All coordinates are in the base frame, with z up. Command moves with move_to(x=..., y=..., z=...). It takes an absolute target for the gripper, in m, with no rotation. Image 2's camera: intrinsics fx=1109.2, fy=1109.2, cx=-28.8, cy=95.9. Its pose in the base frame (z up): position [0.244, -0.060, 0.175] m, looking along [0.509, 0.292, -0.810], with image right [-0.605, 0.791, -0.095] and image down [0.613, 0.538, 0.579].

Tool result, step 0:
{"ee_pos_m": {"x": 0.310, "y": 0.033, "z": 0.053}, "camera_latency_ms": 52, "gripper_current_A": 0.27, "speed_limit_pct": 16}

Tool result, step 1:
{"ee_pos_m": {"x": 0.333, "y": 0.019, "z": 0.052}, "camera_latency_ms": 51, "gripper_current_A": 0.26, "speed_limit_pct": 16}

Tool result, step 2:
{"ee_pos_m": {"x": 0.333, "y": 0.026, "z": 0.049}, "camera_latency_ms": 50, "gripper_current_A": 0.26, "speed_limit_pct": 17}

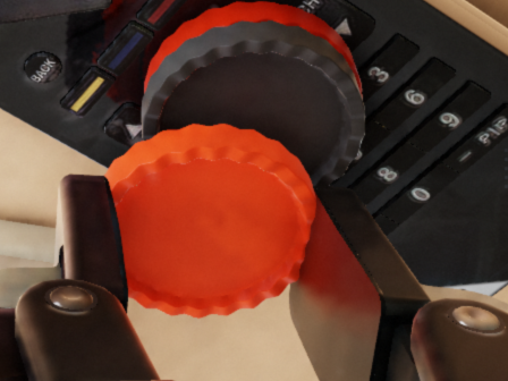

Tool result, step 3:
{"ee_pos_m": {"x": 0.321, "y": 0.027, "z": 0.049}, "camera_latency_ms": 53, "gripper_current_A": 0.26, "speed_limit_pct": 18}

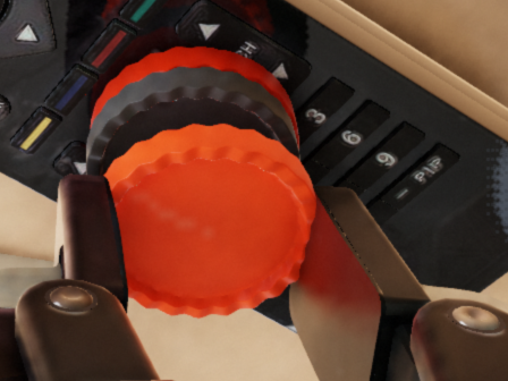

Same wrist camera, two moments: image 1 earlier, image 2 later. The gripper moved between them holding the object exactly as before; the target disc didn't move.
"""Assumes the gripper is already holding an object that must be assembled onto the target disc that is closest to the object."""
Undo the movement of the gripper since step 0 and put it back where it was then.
move_to(x=0.310, y=0.033, z=0.053)
